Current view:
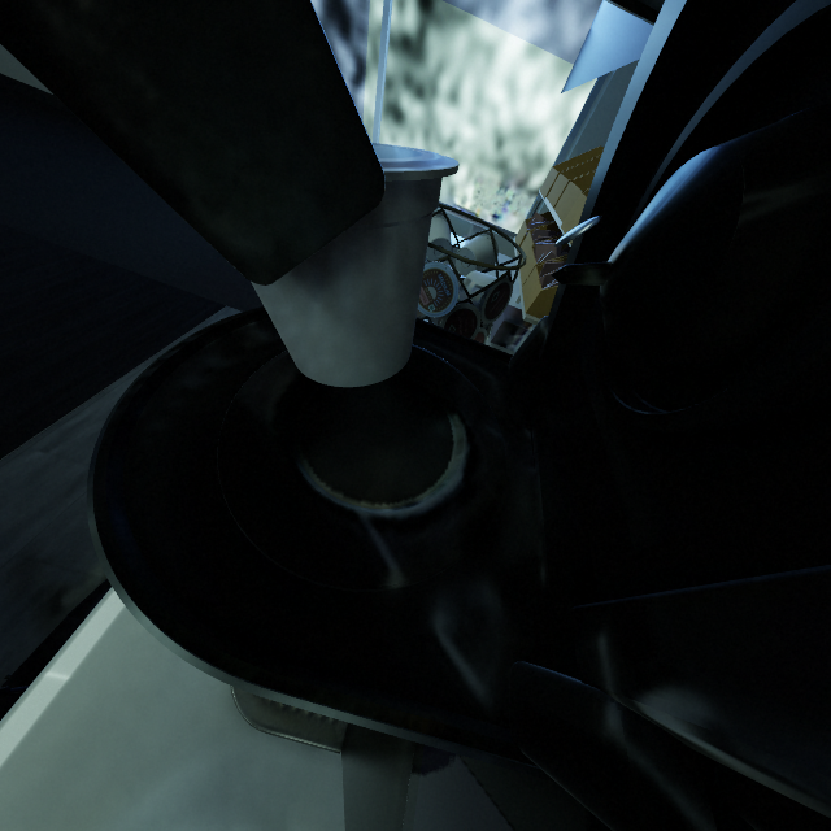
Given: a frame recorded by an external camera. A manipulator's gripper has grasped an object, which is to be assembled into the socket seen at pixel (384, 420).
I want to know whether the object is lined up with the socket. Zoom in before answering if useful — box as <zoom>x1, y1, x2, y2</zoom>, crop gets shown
<zoom>90, 180, 490, 580</zoom>
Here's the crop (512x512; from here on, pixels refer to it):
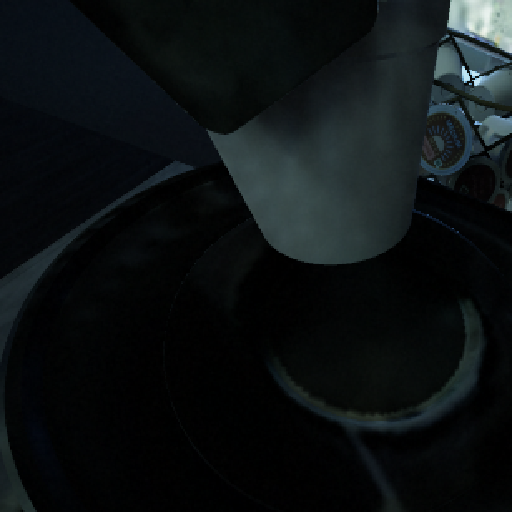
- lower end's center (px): (339, 216)
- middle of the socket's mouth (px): (377, 307)
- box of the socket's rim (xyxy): [251, 228, 481, 426]
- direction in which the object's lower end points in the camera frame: [-0.06, 0.63, 0.77]
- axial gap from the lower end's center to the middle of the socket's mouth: 7.2 mm
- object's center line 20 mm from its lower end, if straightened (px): (345, 139)
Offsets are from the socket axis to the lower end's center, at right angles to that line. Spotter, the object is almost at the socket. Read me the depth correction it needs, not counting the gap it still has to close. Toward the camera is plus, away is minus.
+21.0 mm
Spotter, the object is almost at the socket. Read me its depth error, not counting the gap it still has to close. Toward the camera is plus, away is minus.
-21.0 mm
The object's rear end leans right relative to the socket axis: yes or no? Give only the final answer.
no
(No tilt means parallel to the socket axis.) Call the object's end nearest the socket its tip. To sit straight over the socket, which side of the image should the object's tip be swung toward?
Left
